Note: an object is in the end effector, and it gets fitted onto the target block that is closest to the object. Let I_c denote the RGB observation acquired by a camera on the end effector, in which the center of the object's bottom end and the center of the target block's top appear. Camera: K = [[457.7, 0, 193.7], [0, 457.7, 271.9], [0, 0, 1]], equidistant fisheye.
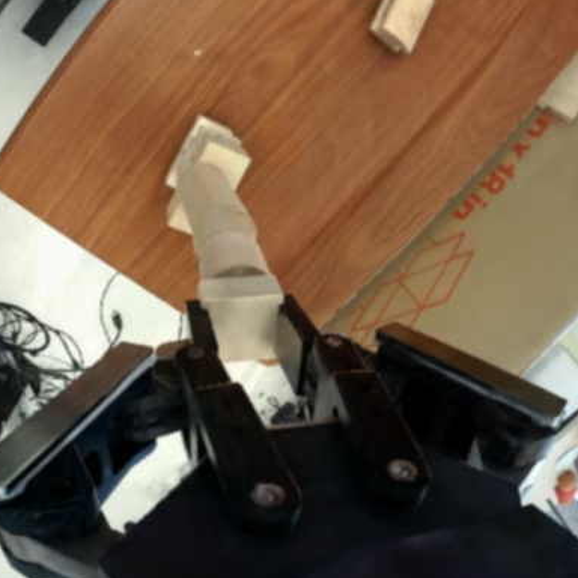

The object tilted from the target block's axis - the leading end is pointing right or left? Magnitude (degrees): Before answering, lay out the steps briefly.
Leading end at (235, 308)
10 mm back along its center line: (239, 324)
If it were straight, that would be at (239, 323)
The difference has a component of 0.4 px right
At about 2.7 px/mm, that's 0.4 / 2.7 = 0.1 mm
Its tail end leans asin(0.1 / 10) = 1° that way, so its leading end points left
Final answer: left, 1 deg

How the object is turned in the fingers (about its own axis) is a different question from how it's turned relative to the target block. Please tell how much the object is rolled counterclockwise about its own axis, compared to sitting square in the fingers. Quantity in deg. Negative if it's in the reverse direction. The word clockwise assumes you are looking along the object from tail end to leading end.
1

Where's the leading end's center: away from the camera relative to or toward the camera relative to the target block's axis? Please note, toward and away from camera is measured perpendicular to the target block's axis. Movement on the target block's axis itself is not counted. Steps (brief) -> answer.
Leading end at (235, 308), target block at (240, 297)
Gap along the axis ≈ 3.4 mm
Pushed straight on, it lands at (234, 303)
Its miss has a component of 4.8 px away from the camera
Scale that way ≈ 2.1 px/mm
Offset = 4.8 / 2.1 = 2.3 mm
Final answer: away
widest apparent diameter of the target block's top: 73 px
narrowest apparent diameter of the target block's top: 60 px
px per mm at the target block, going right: 2.6
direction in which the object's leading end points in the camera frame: [-0.09, -0.51, 0.86]
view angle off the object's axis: 37 deg
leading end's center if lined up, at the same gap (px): (241, 302)
